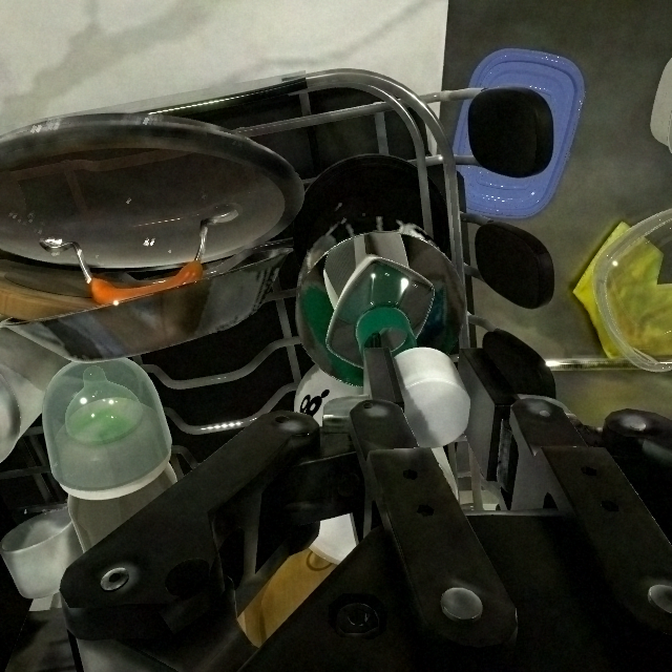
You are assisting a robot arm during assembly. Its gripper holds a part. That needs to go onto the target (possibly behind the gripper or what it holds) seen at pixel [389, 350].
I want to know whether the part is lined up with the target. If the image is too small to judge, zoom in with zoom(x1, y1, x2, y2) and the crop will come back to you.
zoom(290, 240, 510, 460)
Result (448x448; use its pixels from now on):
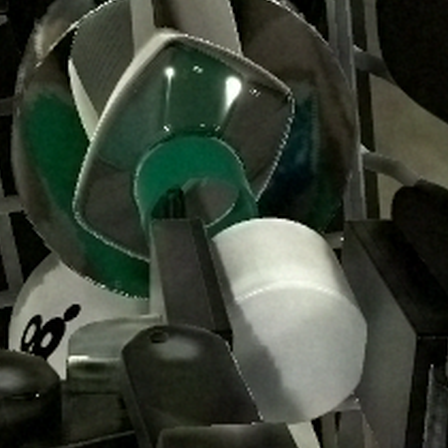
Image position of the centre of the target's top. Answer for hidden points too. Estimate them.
x=201, y=225
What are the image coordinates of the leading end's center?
x=262, y=288
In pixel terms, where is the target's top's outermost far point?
x=217, y=274
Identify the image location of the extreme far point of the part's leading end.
x=280, y=351
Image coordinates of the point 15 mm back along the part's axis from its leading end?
x=281, y=345
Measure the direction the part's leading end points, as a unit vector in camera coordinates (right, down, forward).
[-0.05, -0.44, 0.89]
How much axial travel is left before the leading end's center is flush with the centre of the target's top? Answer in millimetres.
32 mm
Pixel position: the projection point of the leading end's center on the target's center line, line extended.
x=228, y=322
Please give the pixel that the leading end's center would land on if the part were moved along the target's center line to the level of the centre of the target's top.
x=230, y=195
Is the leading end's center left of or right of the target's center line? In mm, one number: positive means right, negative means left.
6
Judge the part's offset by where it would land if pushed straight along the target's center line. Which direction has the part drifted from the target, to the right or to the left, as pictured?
It has drifted to the right.
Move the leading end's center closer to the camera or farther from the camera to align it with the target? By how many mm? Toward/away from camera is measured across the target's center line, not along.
farther, 4 mm
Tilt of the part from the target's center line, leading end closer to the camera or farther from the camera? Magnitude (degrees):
closer, 1°
